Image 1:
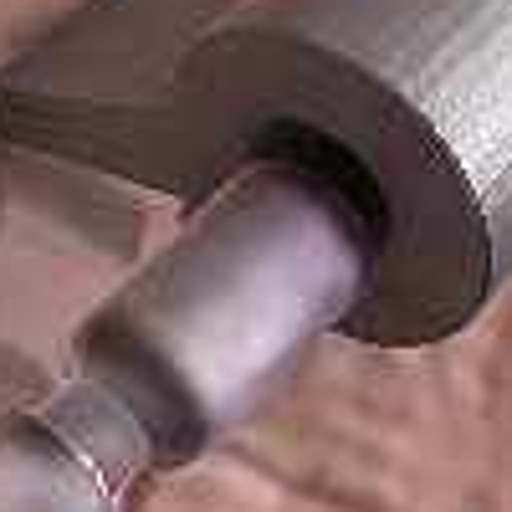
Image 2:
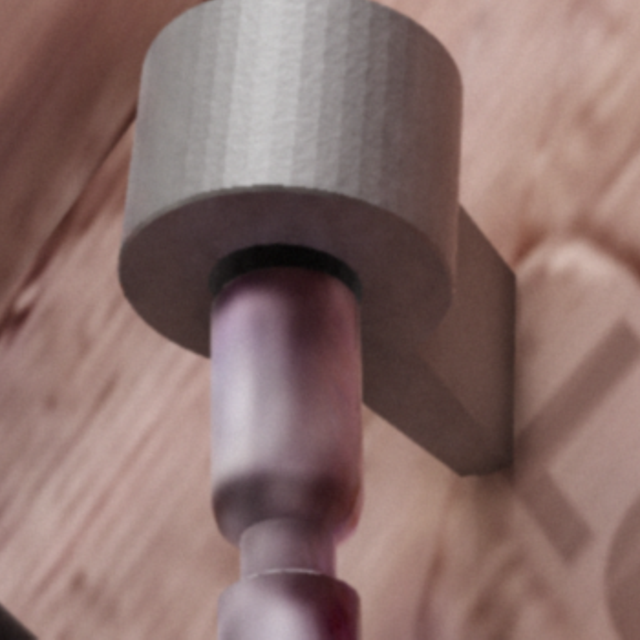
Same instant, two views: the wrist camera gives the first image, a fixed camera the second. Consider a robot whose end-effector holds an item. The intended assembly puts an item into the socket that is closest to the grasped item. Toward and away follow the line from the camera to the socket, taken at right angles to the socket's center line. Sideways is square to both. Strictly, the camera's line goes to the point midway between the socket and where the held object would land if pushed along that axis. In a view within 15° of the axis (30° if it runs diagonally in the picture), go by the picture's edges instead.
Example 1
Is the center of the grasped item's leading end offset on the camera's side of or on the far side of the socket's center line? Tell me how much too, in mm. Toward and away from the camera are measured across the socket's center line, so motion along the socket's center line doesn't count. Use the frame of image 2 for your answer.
2 mm to the camera's side
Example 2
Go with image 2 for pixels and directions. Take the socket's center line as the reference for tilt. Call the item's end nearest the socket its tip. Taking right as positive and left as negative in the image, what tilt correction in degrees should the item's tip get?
5°
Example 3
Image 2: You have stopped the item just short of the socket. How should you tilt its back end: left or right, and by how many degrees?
Left, 5°
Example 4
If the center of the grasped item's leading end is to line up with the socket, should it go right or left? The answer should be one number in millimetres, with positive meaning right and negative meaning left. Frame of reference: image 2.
0
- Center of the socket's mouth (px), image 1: (315, 193)
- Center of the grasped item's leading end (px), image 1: (309, 223)
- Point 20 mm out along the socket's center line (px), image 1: (200, 305)
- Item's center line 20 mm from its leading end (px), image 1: (186, 343)
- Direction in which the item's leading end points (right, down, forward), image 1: [0.70, -0.57, 0.44]
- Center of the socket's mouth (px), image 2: (285, 287)
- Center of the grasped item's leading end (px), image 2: (285, 303)
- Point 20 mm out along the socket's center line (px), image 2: (273, 429)
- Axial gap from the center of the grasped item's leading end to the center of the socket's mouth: 4 mm
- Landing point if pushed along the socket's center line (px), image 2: (287, 279)
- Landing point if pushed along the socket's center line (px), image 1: (329, 204)
